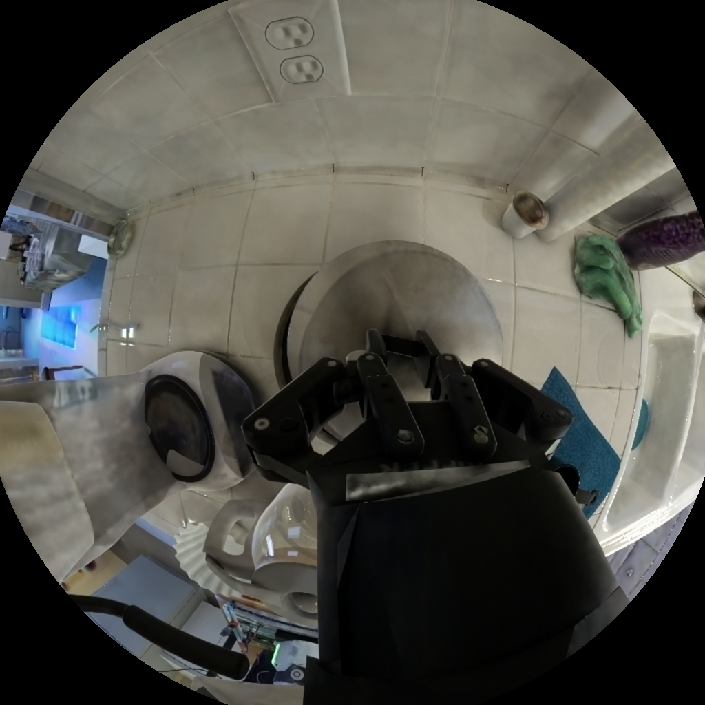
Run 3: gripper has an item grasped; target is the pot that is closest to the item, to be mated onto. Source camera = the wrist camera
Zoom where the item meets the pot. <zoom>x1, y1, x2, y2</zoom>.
<zoom>140, 120, 580, 560</zoom>
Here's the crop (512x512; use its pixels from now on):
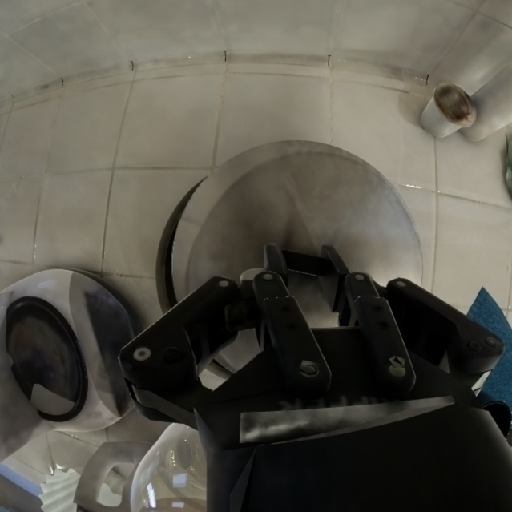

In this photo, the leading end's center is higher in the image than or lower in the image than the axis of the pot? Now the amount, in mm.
7.1 mm higher

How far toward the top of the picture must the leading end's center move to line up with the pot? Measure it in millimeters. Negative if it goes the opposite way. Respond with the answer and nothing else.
-7.1

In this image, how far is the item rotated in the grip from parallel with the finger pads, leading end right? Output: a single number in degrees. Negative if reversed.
+7

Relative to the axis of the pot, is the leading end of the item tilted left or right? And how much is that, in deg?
1° right

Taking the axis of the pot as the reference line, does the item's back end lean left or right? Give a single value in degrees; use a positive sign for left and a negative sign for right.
+1

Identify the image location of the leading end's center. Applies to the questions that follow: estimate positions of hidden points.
[299, 264]

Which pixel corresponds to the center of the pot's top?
[269, 274]

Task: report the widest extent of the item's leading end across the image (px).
252

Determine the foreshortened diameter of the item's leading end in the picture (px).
246

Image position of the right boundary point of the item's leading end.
[422, 265]

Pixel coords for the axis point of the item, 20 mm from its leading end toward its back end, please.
[301, 264]

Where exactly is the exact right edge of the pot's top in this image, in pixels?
[387, 275]

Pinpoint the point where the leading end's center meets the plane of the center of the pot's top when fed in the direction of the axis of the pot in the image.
[298, 264]

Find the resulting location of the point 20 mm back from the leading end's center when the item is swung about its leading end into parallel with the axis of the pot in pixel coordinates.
[301, 265]
